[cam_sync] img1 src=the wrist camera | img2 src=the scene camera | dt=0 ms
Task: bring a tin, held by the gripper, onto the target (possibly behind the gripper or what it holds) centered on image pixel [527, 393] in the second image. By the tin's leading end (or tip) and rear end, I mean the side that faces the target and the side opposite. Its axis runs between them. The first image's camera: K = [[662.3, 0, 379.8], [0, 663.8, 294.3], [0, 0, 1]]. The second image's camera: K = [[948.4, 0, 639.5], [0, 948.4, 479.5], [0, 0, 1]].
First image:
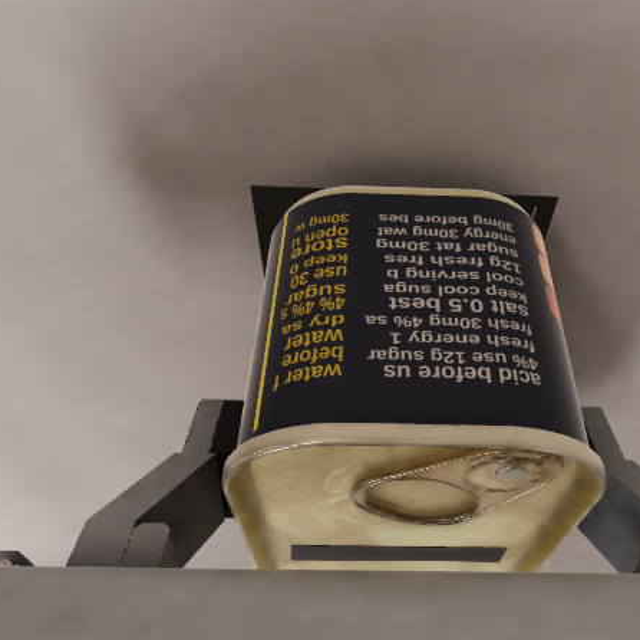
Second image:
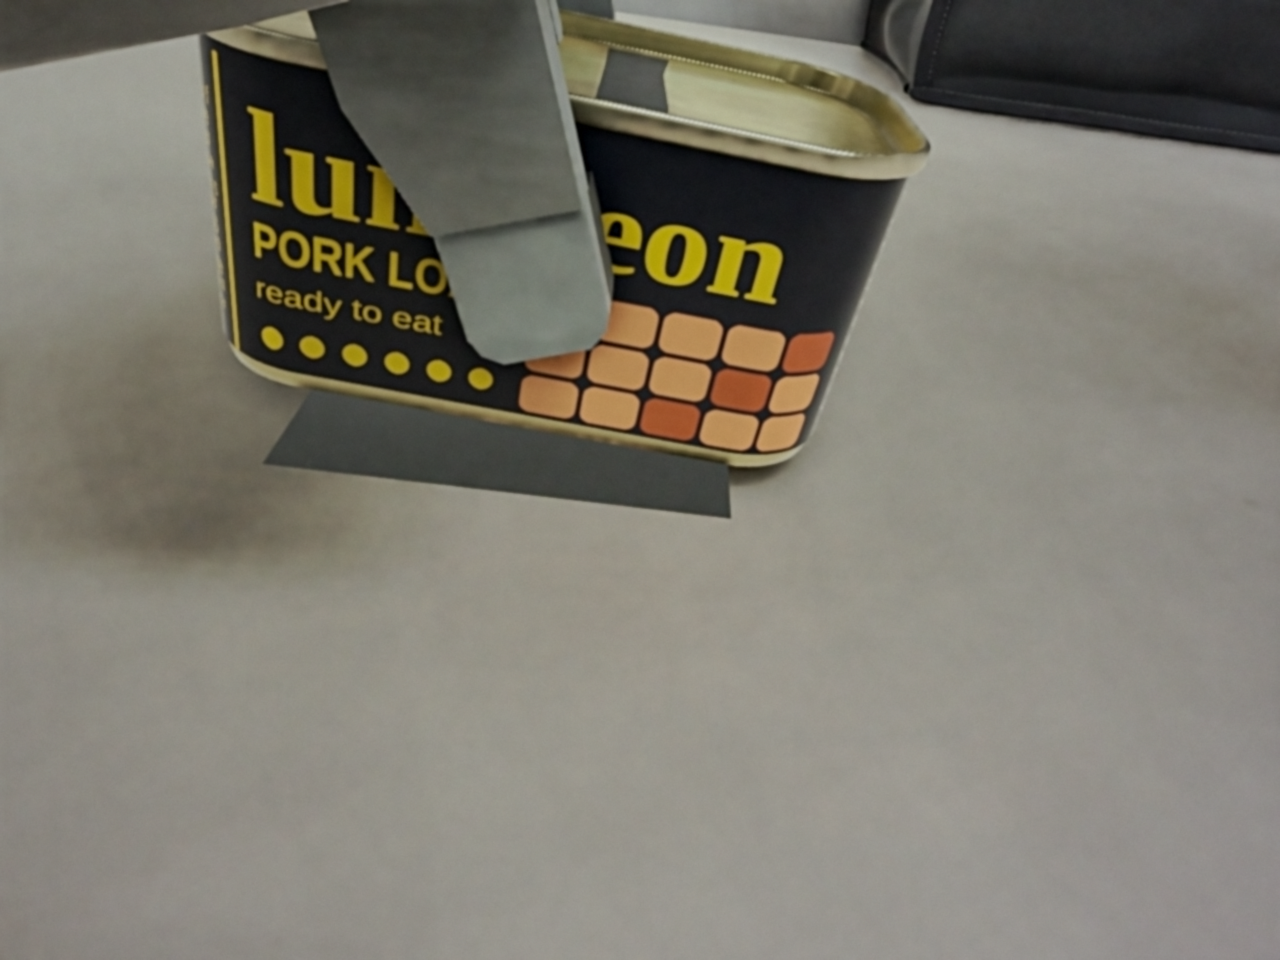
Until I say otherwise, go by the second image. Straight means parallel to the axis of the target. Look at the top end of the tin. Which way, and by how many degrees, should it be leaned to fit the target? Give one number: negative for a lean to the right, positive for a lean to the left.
+3.7°

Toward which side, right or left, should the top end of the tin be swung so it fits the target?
left

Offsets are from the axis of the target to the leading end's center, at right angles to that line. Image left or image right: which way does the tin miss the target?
Image right

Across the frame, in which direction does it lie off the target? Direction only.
right

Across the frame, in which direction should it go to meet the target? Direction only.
left
